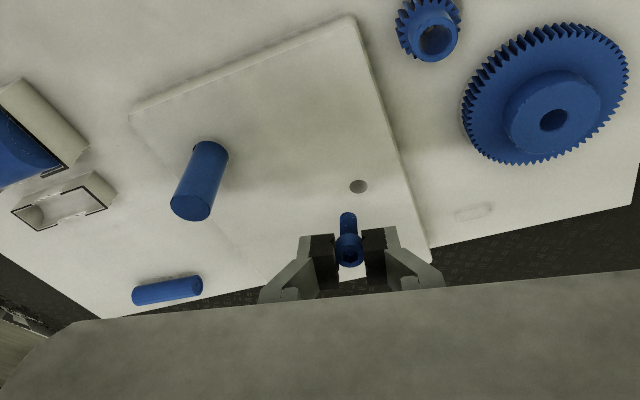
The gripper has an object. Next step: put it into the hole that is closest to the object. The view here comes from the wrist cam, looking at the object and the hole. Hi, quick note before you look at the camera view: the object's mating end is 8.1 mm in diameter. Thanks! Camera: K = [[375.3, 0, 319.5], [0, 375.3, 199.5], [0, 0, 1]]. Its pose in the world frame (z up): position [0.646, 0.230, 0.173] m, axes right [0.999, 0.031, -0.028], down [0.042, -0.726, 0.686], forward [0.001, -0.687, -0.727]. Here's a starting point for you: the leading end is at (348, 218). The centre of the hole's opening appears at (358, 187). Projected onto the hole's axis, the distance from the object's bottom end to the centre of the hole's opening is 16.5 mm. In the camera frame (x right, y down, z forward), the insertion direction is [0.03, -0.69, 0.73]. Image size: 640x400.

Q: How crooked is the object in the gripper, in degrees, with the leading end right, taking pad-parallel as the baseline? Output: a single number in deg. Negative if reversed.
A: 0
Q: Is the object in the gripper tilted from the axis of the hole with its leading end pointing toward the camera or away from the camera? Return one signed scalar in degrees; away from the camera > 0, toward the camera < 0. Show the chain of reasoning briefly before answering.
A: If it were straight, the object would be seen about 46° from end-on
It's seen about 34° from end-on
Its back end leans 46 - 34 = 12° toward the camera, so its leading end points away from the camera
So: 12
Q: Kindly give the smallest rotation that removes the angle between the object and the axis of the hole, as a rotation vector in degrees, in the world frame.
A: [12, 1, 0]
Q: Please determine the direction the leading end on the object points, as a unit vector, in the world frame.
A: [0.02, -0.20, -0.98]
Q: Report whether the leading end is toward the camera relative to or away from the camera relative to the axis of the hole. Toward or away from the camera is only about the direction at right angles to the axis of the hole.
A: Away
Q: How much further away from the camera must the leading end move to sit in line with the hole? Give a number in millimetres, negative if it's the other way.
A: -4.9
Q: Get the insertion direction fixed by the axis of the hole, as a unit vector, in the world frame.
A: [0.00, 0.00, -1.00]
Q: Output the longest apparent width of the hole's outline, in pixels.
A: 18 px
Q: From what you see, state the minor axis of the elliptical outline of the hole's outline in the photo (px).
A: 13 px
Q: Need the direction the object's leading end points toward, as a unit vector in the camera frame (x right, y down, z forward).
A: [0.04, -0.52, 0.85]
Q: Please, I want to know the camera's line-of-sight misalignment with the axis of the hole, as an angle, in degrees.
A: 42°
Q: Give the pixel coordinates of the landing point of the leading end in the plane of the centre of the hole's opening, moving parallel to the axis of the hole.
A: (347, 194)
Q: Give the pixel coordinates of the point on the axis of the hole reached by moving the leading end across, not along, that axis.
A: (360, 210)
